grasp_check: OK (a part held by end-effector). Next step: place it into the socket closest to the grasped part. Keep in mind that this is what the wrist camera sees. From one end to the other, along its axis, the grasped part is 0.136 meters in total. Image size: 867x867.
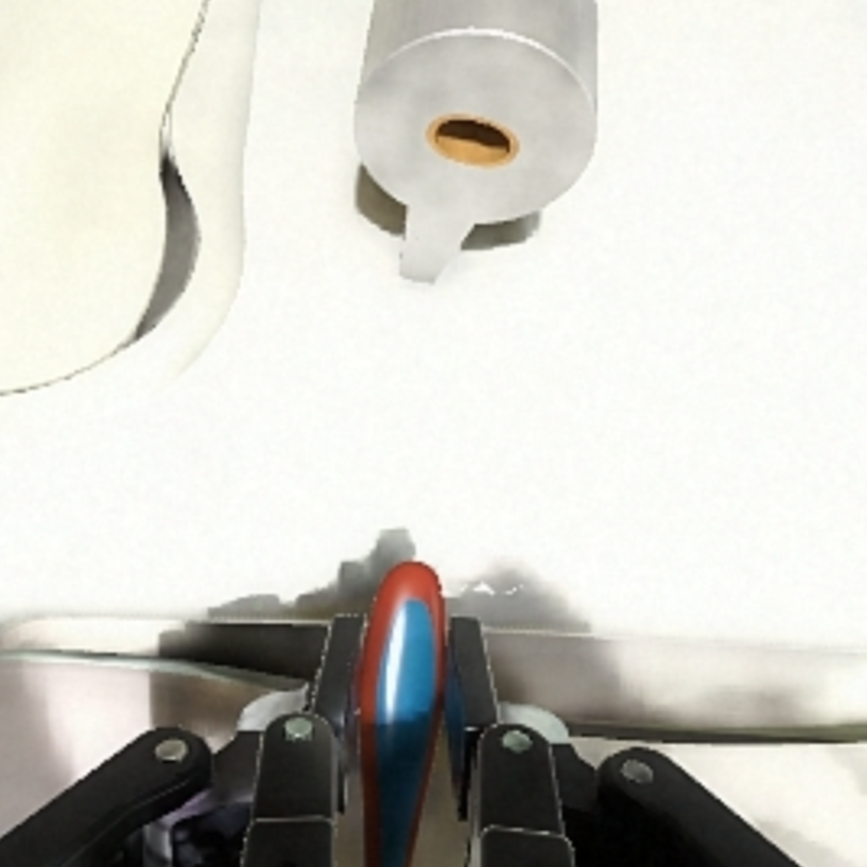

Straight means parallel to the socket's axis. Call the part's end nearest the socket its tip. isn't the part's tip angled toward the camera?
yes
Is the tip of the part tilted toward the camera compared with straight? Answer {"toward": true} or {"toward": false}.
{"toward": true}
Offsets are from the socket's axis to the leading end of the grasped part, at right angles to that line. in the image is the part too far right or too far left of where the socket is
too far left
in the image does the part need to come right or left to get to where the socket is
right
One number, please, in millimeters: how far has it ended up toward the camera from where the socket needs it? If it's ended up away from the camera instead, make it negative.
+12 mm
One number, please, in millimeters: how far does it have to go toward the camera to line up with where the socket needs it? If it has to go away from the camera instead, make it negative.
-12 mm
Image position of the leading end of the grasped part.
(414, 560)
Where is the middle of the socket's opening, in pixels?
(472, 141)
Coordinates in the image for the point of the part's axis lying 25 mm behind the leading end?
(403, 672)
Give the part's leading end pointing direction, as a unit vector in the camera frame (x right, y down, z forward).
[0.10, -0.99, 0.09]
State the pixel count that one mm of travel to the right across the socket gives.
3.2
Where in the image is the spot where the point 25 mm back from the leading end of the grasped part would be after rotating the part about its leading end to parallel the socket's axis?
(402, 673)
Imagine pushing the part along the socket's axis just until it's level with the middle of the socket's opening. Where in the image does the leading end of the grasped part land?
(462, 109)
